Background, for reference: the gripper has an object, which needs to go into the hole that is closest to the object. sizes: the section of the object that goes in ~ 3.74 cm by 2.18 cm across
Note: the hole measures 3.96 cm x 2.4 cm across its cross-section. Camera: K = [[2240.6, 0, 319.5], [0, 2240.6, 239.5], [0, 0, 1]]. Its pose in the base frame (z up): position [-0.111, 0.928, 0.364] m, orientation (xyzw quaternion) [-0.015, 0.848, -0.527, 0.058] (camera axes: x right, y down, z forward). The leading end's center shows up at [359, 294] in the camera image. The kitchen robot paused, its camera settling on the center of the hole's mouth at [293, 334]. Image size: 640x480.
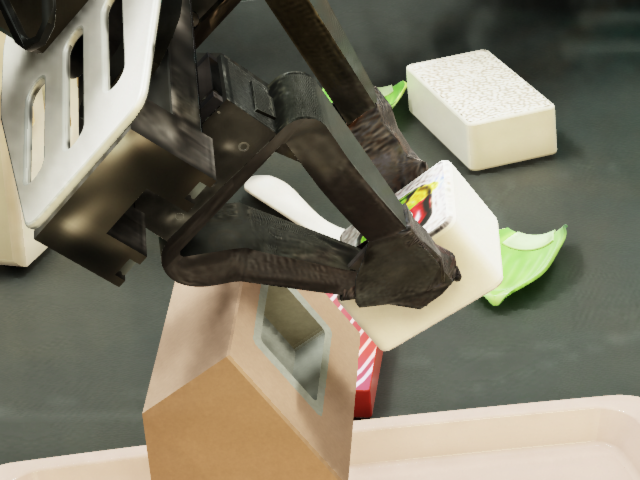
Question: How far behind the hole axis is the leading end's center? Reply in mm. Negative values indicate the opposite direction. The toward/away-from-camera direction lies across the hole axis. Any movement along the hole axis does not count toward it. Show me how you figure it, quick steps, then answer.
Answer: Leading end at [359, 294], hole at [293, 334]
Gap along the axis ≈ 23.2 mm
Pushed straight in, it lands at [291, 340]
Its miss has a component of 4.9 px toward the viewer
Scale that way ≈ 1.3 px/mm
Offset = 4.9 / 1.3 = 3.8 mm
Final answer: -3.8

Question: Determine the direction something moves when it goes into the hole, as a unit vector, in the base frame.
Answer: [0.83, 0.02, -0.55]

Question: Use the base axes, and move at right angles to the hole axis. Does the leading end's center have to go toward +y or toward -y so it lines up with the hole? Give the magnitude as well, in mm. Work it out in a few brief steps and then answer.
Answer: Move toward the bottom of the picture ≈ -0.8 mm, along [-0.53, 0.35, -0.78]
Move away from the viewer ≈ 3.8 mm, along [-0.17, -0.94, -0.30]
y: -0.8 × 0.35 + 3.8 × -0.94 = -3.9 mm
Final answer: -y, 3.9 mm

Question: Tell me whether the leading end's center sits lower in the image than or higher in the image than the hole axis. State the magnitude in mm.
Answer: Lower, 0.8 mm

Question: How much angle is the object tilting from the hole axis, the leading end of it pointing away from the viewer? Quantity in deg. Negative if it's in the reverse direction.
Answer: 0

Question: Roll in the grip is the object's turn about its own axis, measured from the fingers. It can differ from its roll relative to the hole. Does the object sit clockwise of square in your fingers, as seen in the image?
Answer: Yes

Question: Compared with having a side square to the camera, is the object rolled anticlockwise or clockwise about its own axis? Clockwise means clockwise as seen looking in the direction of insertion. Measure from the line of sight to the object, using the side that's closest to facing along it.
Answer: Anticlockwise

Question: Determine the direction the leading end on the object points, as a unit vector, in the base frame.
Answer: [0.84, 0.02, -0.54]

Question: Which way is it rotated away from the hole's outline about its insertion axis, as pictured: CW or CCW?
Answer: CCW

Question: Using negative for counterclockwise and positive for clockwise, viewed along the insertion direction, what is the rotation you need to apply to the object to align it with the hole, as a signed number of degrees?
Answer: +2°

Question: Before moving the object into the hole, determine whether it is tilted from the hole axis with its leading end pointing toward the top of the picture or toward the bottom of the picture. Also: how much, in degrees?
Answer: Up, 1°
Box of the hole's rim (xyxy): [259, 269, 325, 403]
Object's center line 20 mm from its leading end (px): [420, 254]
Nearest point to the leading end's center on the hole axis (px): [361, 289]
